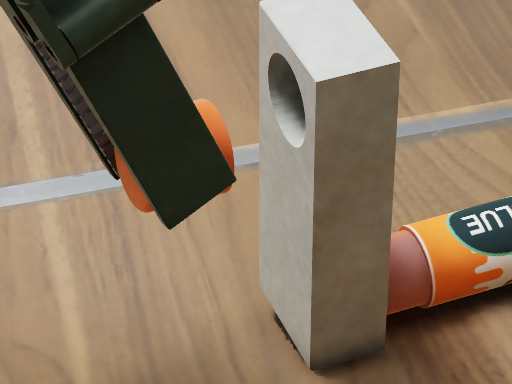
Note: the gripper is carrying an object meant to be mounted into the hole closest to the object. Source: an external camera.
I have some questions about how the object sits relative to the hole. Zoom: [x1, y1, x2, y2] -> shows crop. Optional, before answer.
[120, 0, 380, 260]
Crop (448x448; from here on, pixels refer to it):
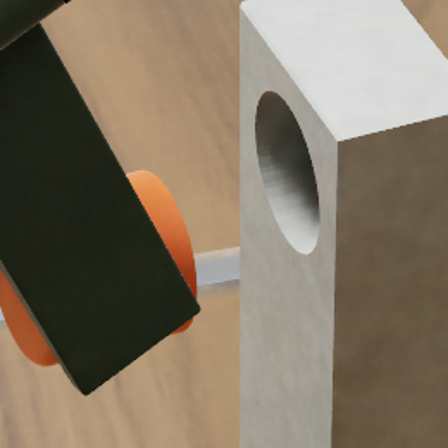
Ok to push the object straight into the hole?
Not yet. Tilt the object's tail end 5° away from the camera, pivoting on its leading end. Shift the object 7.7 mm up in the image and 5.6 mm away from the camera. Then guide it straight in.
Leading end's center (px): [161, 251]
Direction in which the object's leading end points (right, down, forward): [0.90, -0.24, 0.38]
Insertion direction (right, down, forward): [0.93, -0.24, 0.29]
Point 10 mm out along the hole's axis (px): [231, 186]
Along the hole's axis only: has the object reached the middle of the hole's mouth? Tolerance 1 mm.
No
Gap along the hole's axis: 26.1 mm
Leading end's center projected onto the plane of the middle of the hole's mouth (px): [308, 214]
